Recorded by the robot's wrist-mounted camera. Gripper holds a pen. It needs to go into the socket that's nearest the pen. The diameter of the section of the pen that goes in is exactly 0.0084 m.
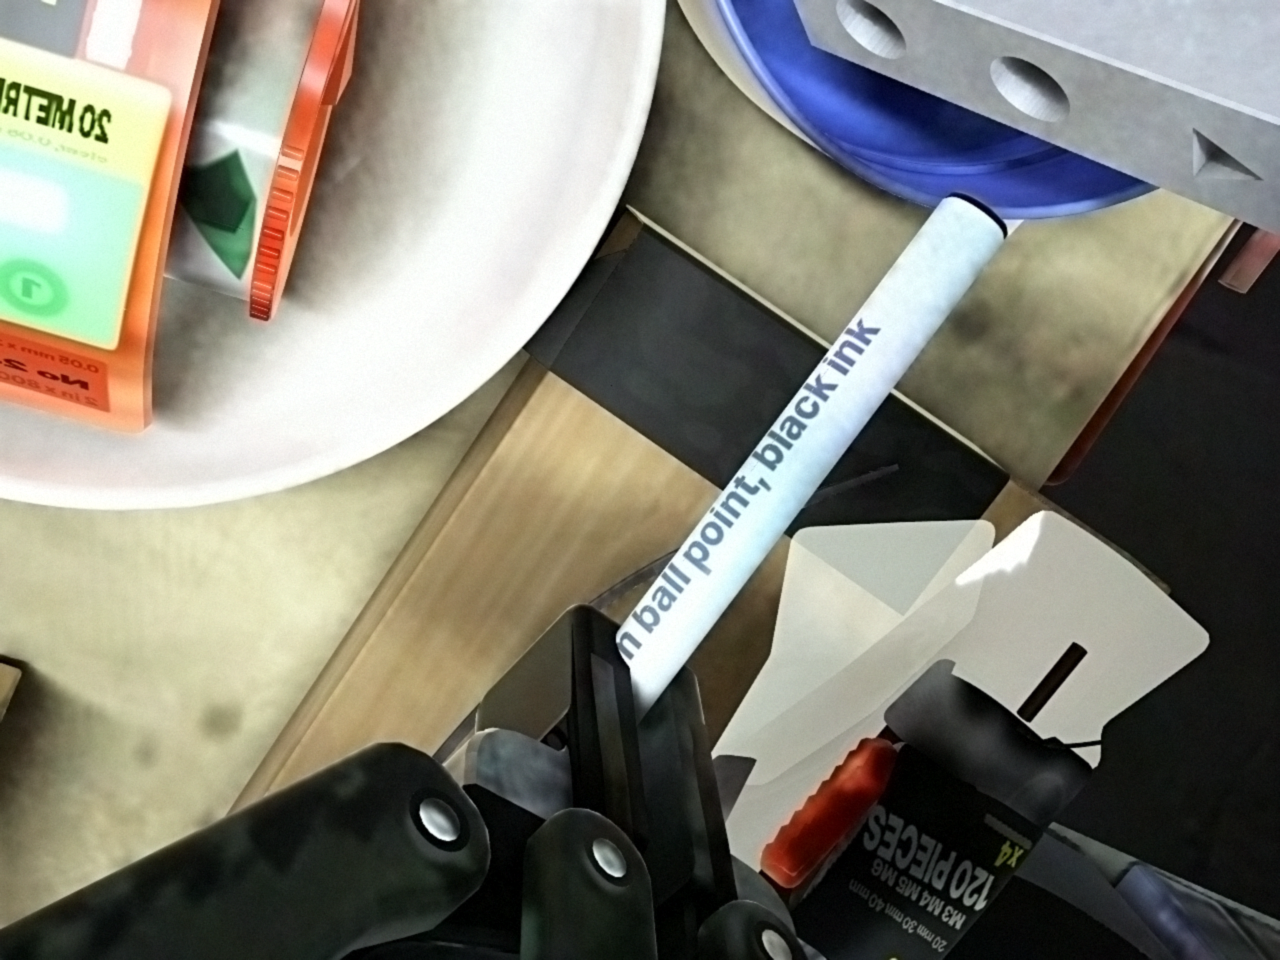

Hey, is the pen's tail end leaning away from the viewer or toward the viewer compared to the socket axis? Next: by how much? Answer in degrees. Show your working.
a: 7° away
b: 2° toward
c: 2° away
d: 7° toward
If it were straight, the pen would be seen about 68° from end-on
It's seen about 75° from end-on
Its tail end leans 75 - 68 = 7° away from the viewer, so its leading end points toward the viewer
Final answer: a

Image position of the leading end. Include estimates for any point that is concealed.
(980, 211)

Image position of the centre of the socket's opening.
(1029, 89)

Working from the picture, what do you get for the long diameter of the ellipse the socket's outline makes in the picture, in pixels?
92

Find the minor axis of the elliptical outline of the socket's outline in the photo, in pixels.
45

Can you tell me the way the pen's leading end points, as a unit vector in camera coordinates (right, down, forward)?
[0.60, -0.80, -0.05]

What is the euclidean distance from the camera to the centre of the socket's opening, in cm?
16.0 cm

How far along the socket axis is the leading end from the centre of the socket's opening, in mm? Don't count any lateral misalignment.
15.3 mm

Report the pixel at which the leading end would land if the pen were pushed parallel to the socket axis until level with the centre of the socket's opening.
(1058, 108)

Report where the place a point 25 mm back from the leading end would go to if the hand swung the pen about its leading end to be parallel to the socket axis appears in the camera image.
(849, 383)
